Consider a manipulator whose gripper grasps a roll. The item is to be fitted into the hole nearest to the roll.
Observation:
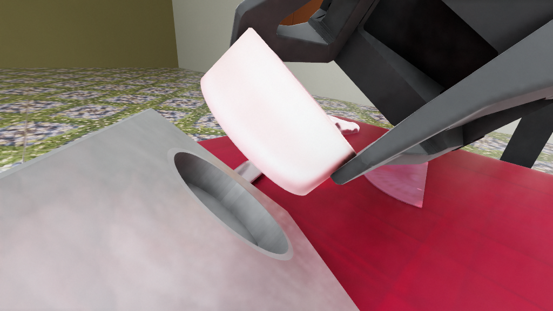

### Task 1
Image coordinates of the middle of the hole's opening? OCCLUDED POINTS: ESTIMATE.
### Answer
(235, 198)
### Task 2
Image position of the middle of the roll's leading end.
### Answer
(259, 135)
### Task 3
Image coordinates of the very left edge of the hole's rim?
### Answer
(180, 152)
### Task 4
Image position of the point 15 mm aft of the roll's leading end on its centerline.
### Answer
(298, 101)
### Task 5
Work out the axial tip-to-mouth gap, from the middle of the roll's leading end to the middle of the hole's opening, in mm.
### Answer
20.8 mm
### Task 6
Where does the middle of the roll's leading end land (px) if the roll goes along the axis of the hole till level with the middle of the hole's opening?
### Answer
(214, 186)
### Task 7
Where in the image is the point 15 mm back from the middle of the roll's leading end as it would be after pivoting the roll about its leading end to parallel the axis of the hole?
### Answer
(292, 97)
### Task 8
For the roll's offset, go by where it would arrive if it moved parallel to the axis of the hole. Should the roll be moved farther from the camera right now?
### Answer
Yes
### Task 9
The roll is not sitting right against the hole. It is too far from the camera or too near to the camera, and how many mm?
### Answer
Too near to the camera, by 5.7 mm.
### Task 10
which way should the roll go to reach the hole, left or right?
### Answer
right
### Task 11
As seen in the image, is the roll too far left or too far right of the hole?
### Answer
Too far left
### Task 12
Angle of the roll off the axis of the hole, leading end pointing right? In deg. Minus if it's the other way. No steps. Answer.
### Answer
-8
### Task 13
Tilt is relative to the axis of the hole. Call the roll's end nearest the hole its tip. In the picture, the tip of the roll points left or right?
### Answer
left
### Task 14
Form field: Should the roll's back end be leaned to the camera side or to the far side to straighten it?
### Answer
The back end should be leaned 15° to the far side.
